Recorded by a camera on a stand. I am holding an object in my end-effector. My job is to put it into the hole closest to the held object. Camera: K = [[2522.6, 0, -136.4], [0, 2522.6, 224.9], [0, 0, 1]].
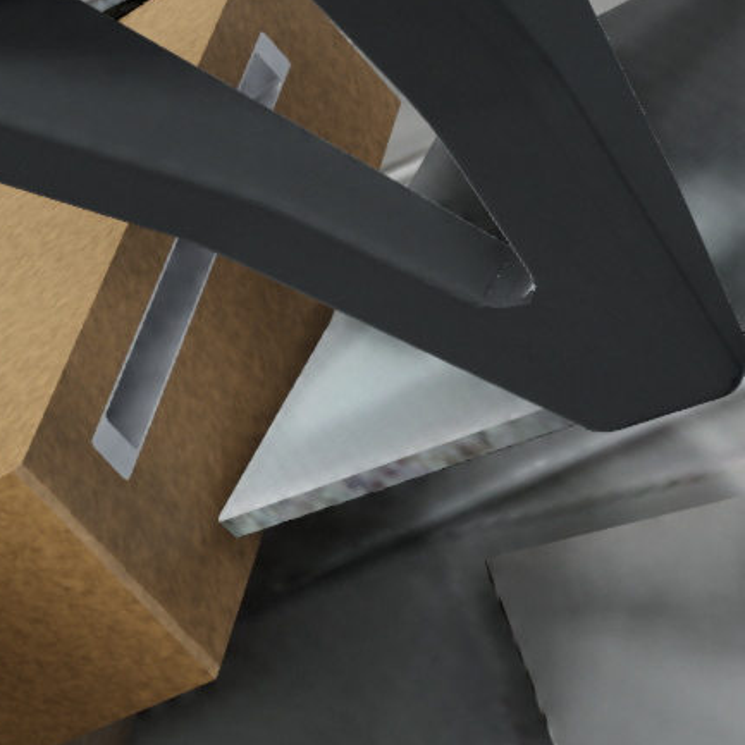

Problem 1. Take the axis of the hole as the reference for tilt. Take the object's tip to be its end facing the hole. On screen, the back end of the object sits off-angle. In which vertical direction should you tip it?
Up
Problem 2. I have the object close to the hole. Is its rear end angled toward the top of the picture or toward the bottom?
Bottom
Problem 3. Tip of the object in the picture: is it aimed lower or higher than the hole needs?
higher
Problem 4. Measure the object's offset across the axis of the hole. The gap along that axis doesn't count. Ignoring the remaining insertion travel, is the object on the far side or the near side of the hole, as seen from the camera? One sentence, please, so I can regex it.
It is on the far side.
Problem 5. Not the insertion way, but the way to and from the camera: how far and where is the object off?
3.7 mm too far from the camera
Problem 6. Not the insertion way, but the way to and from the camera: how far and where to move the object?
3.7 mm closer to the camera
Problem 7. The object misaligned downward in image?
Yes
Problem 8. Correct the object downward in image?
No
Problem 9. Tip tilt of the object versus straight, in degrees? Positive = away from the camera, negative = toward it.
+17°
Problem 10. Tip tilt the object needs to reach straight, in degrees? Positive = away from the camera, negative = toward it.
-17°
